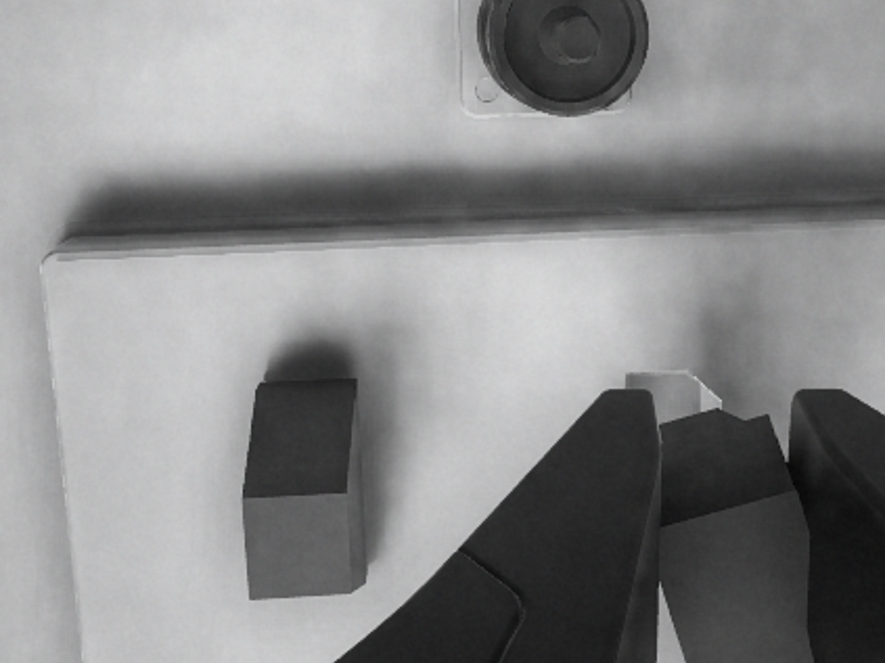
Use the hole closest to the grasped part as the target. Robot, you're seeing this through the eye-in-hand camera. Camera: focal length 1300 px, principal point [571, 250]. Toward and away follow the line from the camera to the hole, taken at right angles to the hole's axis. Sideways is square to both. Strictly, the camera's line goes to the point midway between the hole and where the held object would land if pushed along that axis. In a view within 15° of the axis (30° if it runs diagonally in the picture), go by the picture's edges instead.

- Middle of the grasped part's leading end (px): [721, 489]
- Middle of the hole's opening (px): [670, 455]
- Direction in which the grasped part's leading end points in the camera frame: [0.01, -0.24, 0.97]
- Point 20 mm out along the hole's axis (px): [709, 533]
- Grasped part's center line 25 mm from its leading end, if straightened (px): [789, 608]
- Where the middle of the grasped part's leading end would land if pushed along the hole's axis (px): [701, 452]
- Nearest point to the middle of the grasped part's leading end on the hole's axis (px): [689, 492]
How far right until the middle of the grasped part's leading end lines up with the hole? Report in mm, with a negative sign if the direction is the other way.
-3
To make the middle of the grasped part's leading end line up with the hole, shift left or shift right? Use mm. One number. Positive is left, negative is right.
3
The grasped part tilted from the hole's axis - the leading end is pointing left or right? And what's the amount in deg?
Right, 7 degrees
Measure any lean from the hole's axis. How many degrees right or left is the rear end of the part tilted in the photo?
7° left.
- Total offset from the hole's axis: 3 mm
